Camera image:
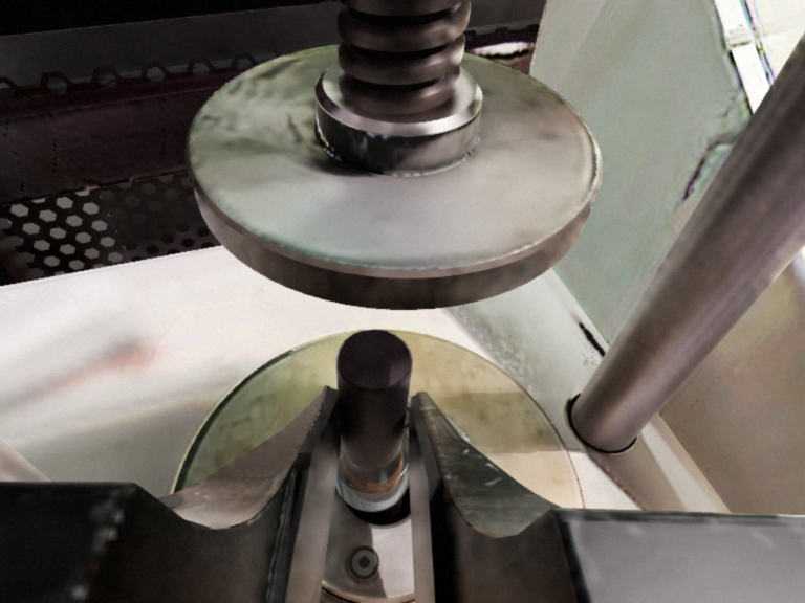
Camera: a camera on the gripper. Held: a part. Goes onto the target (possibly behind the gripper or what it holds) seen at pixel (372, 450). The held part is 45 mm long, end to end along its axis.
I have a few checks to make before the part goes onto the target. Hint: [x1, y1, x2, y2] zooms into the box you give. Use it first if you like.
[220, 310, 460, 550]
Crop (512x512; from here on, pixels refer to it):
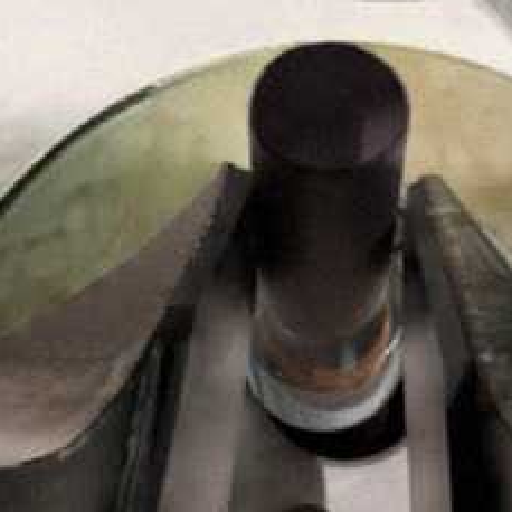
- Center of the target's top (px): [325, 301]
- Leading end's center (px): [324, 279]
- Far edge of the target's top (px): [327, 223]
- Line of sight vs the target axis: 24°
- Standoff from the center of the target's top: 2 mm
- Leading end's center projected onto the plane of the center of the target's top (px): [324, 286]
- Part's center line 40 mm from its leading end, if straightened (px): [326, 120]
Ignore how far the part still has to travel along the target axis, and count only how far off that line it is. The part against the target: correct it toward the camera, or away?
toward the camera
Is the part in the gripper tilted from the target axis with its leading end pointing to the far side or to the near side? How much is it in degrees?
Far side, 1°
